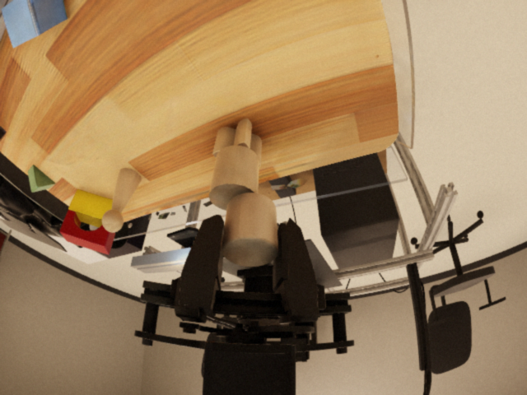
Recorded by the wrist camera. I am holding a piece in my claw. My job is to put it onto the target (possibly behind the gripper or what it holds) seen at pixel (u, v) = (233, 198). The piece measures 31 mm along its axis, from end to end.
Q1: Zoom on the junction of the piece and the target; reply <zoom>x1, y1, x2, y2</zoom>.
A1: <zoom>160, 130, 330, 300</zoom>
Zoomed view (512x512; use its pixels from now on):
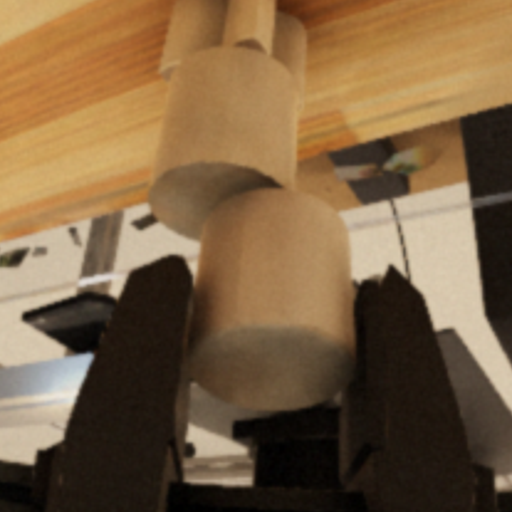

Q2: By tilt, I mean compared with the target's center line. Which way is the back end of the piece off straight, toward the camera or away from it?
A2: Toward the camera, by 10.8°.

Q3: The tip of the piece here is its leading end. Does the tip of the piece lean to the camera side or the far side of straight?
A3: It leans to the far side, by 10.8°.

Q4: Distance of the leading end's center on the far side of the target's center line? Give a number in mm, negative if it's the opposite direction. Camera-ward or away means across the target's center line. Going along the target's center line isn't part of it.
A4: 4

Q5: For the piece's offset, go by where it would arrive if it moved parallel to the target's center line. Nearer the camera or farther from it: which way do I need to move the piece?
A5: Nearer the camera.
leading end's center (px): x=275, y=239
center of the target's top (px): x=220, y=207
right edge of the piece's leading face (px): x=348, y=245
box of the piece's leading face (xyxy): [202, 185, 349, 285]
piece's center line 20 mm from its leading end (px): x=272, y=321
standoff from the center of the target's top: 4 mm
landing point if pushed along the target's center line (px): x=276, y=223
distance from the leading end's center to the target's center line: 12 mm
